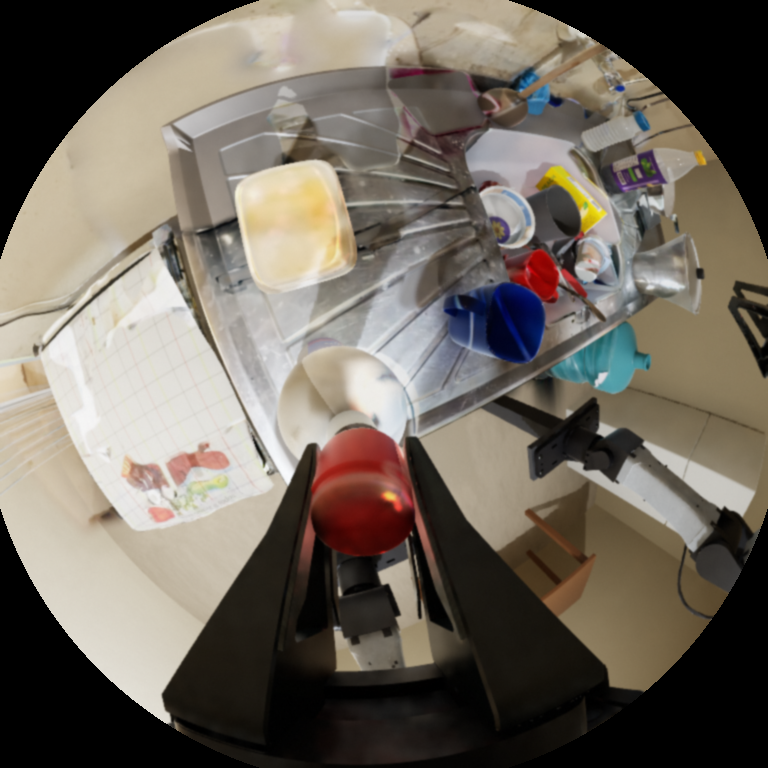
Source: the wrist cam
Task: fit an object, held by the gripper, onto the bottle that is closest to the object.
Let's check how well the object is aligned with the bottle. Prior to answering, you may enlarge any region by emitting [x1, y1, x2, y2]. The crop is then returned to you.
[240, 340, 470, 570]
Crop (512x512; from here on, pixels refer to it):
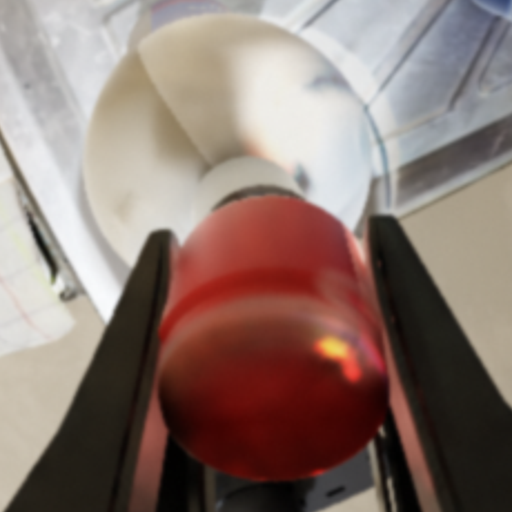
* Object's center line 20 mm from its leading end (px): [273, 361]
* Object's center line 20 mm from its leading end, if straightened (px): [303, 356]
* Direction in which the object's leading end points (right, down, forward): [-0.08, -0.24, 0.97]
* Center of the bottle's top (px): [260, 243]
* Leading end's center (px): [271, 278]
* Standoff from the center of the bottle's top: 18.7 mm

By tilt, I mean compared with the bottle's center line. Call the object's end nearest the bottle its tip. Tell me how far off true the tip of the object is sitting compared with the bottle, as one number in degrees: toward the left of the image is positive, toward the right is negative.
-10°

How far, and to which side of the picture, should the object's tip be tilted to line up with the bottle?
10° to the left

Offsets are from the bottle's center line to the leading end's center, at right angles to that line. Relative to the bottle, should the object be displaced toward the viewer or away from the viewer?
Away from the viewer

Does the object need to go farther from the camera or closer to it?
Farther from the camera, by 3.7 mm.
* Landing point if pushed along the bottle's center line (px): [251, 227]
